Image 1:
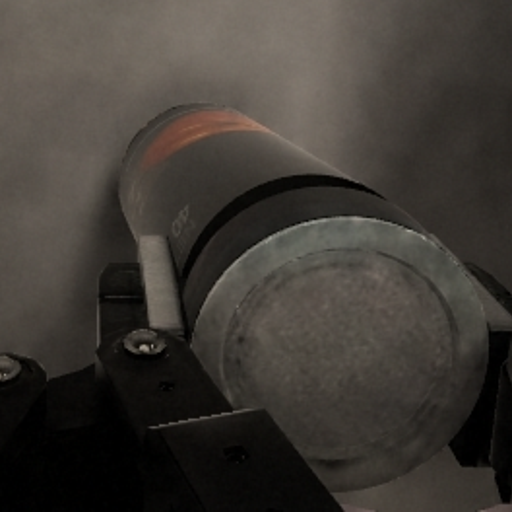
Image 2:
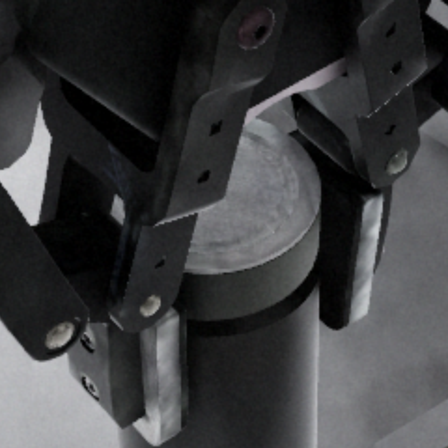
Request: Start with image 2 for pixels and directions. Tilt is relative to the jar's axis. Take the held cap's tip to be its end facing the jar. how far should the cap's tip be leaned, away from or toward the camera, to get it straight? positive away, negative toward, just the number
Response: -7°
